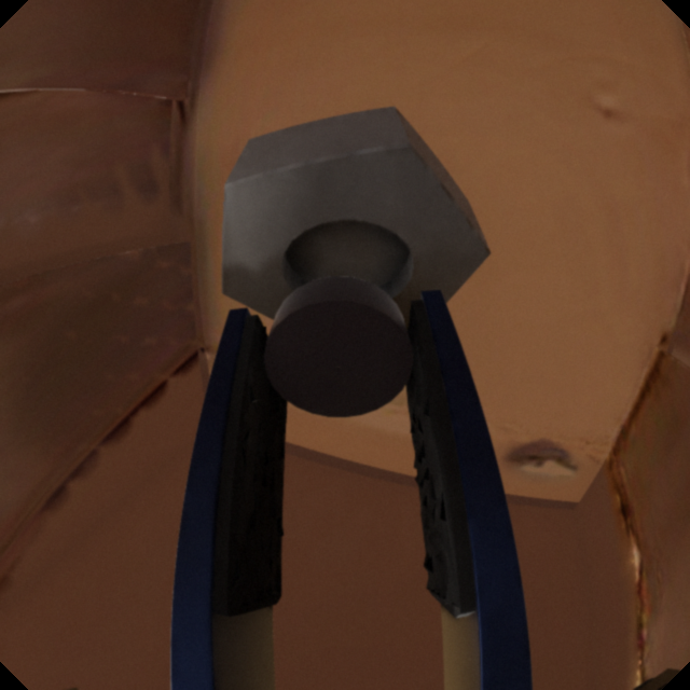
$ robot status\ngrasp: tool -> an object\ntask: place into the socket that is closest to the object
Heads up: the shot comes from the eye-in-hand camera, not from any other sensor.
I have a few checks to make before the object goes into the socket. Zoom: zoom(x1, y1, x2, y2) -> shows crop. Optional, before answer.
zoom(190, 180, 490, 480)
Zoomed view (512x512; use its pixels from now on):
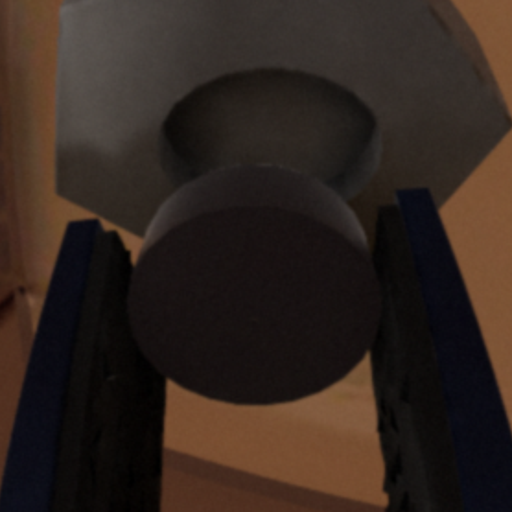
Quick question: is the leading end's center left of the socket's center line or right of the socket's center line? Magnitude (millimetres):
2 mm left
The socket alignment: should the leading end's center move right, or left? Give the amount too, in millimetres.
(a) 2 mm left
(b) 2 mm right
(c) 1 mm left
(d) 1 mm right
b
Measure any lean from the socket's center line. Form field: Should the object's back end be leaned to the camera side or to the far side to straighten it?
The back end should be leaned 24.1° to the far side.
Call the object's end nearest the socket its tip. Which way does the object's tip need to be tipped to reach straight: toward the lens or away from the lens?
Toward the lens, by 24.1°.
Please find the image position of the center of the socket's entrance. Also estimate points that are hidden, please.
(270, 156)
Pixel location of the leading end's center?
(255, 265)
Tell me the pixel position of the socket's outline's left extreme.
(158, 158)
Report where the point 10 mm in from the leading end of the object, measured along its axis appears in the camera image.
(253, 317)
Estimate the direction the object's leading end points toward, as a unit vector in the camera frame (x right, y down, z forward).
[0.00, -0.59, 0.81]
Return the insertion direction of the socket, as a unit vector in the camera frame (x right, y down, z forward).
[0.00, -0.87, 0.50]
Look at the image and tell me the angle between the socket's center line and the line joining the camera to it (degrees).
47.1
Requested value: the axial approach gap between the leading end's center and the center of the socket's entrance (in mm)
18
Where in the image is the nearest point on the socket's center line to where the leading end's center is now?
(271, 266)
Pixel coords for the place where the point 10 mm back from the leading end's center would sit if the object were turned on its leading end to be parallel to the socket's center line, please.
(254, 339)
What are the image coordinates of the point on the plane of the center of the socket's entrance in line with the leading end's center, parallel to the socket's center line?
(256, 155)
